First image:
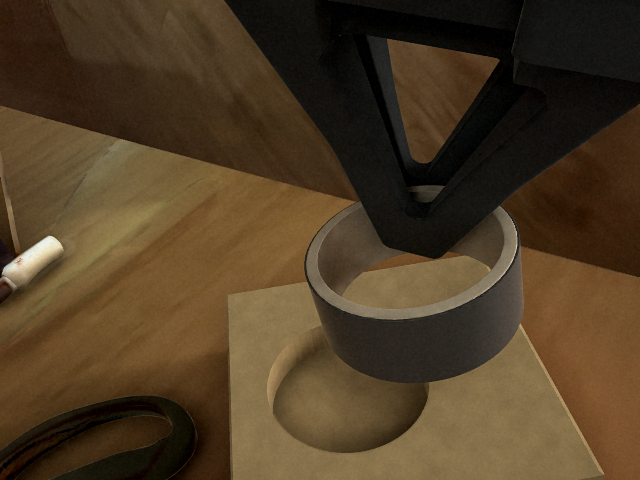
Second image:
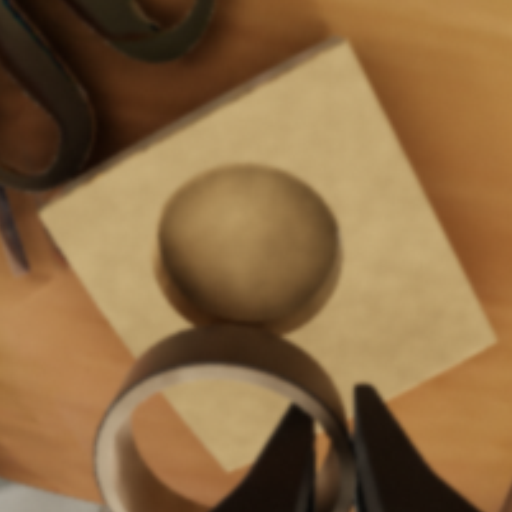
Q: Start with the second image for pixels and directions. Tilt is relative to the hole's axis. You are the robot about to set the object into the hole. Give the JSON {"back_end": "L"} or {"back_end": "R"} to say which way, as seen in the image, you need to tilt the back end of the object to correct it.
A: {"back_end": "R"}

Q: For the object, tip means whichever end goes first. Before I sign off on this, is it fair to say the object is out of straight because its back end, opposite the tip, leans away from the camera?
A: No

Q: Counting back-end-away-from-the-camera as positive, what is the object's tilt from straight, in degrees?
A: -8 degrees

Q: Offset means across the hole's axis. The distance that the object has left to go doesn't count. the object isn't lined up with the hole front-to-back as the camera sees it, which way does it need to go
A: forward, toward the camera

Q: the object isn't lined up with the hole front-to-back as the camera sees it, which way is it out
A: back, away from the camera

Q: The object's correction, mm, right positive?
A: 0.8 mm
